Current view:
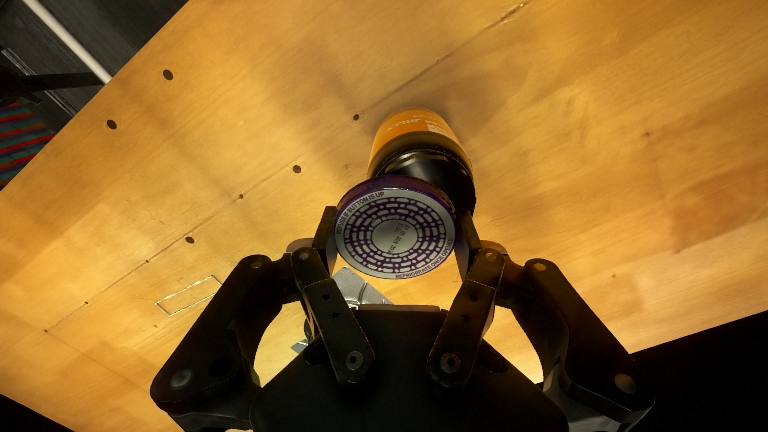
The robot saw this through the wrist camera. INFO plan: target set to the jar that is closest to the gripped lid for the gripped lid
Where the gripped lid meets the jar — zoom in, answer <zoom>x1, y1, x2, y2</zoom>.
<zoom>260, 70, 520, 330</zoom>
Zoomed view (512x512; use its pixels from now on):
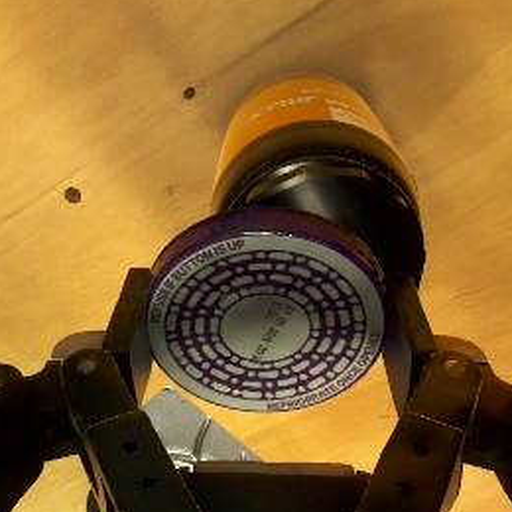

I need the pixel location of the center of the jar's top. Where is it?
(320,271)

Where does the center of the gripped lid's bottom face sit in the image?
(264,309)

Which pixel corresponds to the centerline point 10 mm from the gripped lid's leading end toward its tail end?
(265,334)

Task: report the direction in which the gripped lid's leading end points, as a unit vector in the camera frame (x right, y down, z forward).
[0.02, -0.62, 0.79]

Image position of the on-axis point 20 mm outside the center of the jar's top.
(326,306)

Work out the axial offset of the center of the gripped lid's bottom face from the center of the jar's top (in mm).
11 mm

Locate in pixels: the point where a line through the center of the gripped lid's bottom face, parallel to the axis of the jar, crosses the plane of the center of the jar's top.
(265,290)

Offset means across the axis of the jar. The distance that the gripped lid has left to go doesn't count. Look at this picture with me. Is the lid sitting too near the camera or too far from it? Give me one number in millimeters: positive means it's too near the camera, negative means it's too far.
-5 mm

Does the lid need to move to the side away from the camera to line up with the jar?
No

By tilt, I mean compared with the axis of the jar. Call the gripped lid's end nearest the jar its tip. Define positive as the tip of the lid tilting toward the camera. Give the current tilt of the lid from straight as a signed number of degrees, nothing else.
10

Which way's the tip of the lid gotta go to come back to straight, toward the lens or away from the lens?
Away
